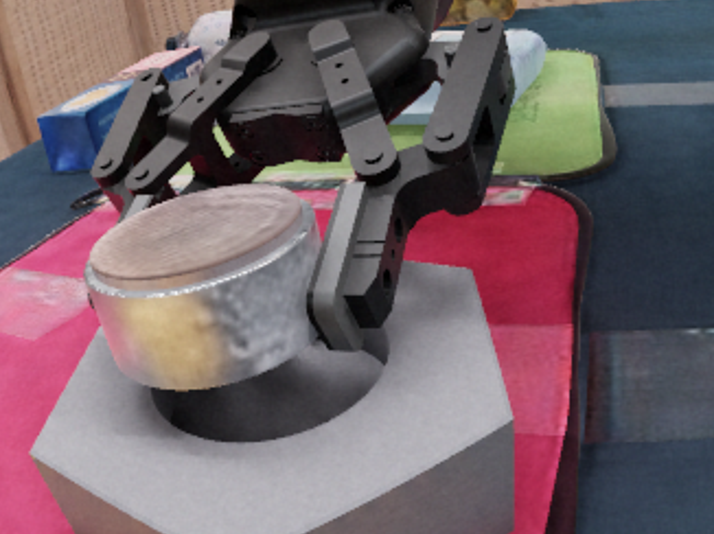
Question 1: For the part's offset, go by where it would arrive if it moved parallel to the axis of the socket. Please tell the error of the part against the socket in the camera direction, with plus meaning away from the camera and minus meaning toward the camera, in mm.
+4 mm

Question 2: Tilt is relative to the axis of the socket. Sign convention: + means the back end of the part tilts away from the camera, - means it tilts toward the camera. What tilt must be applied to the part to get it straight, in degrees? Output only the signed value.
-4

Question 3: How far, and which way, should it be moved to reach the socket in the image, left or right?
9 mm right

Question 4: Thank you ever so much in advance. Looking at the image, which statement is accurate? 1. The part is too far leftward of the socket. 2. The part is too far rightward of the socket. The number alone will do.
1
